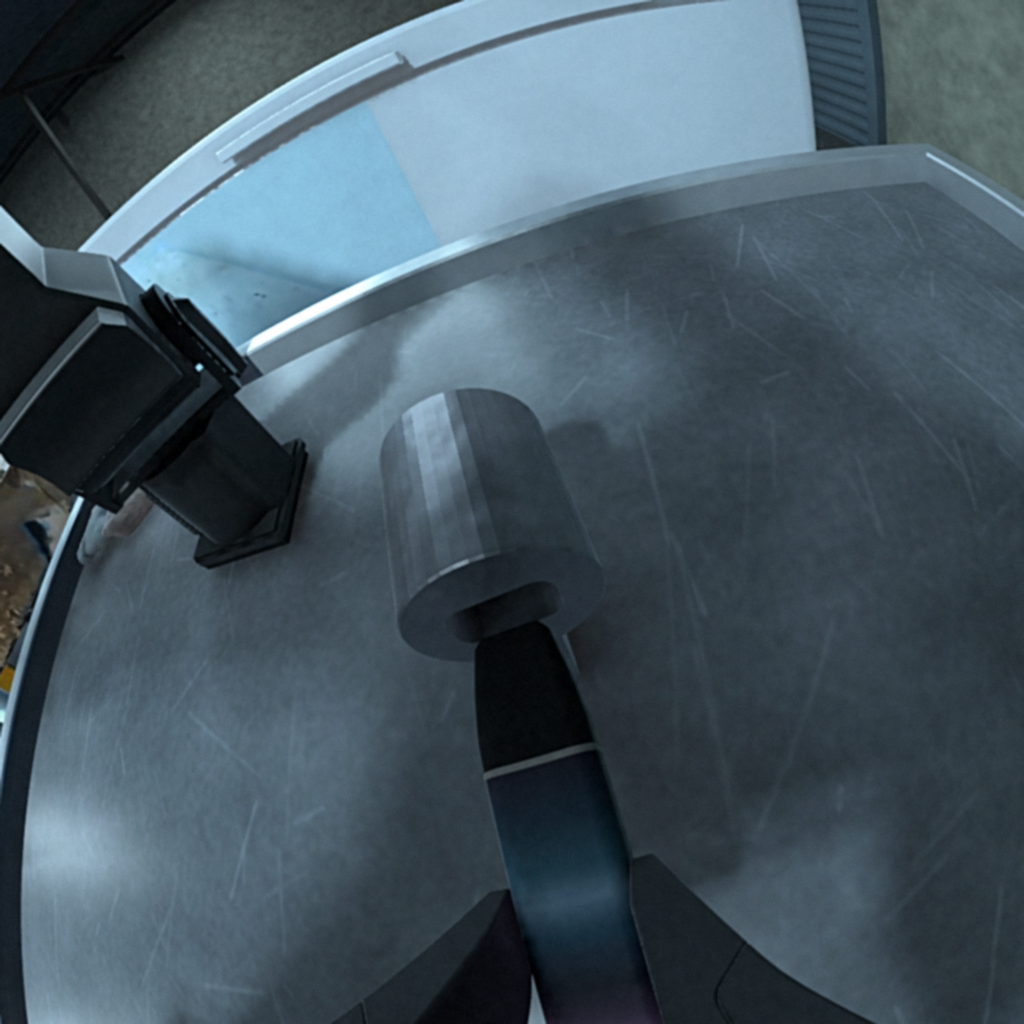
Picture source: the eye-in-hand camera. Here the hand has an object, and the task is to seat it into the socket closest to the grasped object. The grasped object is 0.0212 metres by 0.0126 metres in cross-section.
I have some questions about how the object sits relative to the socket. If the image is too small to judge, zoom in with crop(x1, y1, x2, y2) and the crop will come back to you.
crop(360, 464, 920, 1024)
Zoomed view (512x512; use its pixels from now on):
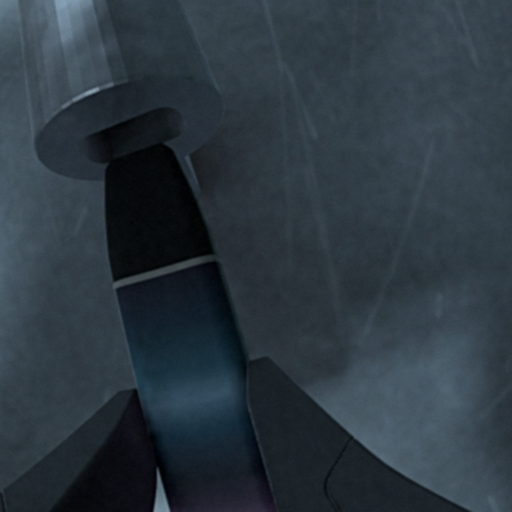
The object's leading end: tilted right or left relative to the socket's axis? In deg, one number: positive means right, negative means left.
+1
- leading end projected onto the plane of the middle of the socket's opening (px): (130, 130)
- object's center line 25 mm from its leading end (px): (165, 264)
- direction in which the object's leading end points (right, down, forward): [-0.22, -0.77, 0.60]
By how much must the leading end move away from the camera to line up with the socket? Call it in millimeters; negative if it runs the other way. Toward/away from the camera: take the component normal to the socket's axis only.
+3.6
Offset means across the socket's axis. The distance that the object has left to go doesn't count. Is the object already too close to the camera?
Yes
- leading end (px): (137, 155)
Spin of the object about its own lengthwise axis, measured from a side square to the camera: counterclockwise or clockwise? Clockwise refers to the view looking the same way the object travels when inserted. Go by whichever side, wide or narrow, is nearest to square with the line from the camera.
counterclockwise
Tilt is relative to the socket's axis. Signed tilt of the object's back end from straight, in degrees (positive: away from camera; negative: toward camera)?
+2°
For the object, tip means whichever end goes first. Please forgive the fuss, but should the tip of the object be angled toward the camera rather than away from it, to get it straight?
No
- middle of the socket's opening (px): (132, 137)
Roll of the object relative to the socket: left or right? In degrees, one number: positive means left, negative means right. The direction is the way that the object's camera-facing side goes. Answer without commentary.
0
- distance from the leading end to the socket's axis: 3.6 mm
